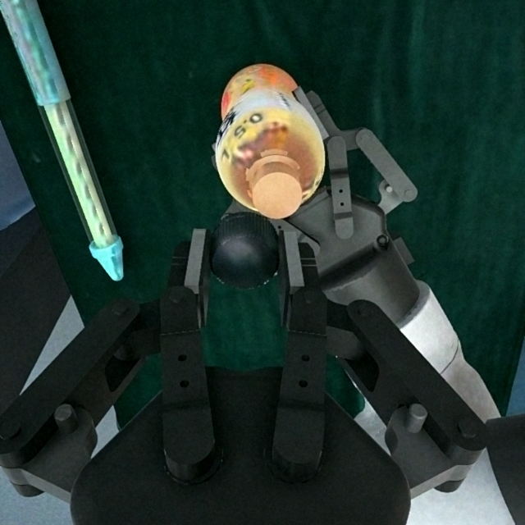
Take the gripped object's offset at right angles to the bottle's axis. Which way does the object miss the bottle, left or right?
left
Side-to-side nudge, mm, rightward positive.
17 mm
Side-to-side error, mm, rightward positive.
-17 mm
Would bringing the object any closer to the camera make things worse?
No
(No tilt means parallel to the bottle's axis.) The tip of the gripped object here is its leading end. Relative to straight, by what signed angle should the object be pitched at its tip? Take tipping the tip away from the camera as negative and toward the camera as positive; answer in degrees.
-3°
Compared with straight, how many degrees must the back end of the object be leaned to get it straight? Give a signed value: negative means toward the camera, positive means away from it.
-3°
